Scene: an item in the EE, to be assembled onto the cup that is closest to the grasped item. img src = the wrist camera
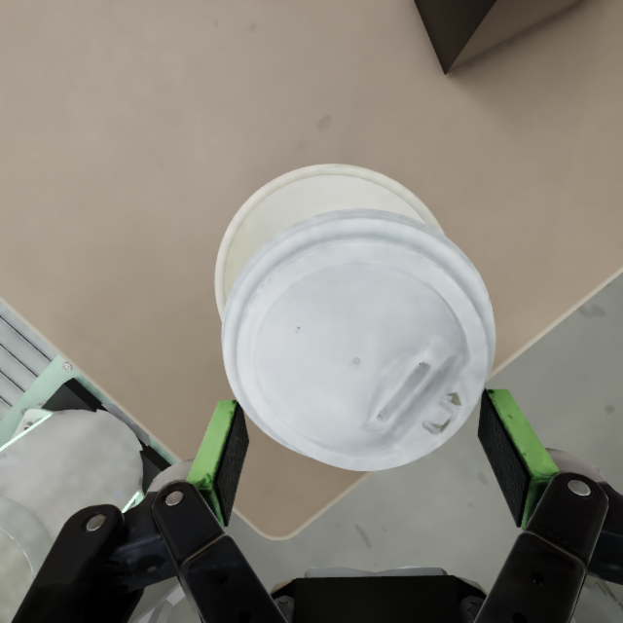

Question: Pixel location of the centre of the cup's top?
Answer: [332, 291]

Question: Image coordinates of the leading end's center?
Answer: [354, 346]

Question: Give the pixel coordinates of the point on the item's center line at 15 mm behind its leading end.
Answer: [357, 367]

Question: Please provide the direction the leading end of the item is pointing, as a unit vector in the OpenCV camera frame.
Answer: [0.05, -0.36, 0.93]

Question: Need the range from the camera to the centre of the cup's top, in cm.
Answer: 14.9 cm

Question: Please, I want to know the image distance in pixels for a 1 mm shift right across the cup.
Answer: 2.7

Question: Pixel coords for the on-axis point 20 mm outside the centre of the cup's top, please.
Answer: [331, 301]

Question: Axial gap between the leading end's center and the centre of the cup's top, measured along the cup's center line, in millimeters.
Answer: Hard to tell when looking along the axis: probably 2 to 18 mm. A side view would settle it.

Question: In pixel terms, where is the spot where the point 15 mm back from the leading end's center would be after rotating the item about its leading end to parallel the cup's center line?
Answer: [356, 361]

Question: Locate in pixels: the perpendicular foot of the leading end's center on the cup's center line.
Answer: [331, 297]

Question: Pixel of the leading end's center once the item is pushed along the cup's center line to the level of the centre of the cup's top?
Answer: [353, 336]

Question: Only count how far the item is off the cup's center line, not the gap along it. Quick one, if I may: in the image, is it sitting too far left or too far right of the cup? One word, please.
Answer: right

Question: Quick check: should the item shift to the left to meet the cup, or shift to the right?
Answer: It should shift to the left.

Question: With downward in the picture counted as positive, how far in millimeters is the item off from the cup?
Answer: +17 mm

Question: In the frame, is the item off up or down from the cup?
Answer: down

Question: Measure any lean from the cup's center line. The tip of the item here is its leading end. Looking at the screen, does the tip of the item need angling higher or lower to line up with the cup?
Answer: Lower

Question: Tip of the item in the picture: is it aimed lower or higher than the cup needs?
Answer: higher

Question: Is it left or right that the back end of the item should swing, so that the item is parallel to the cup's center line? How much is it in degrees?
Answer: left, 1°
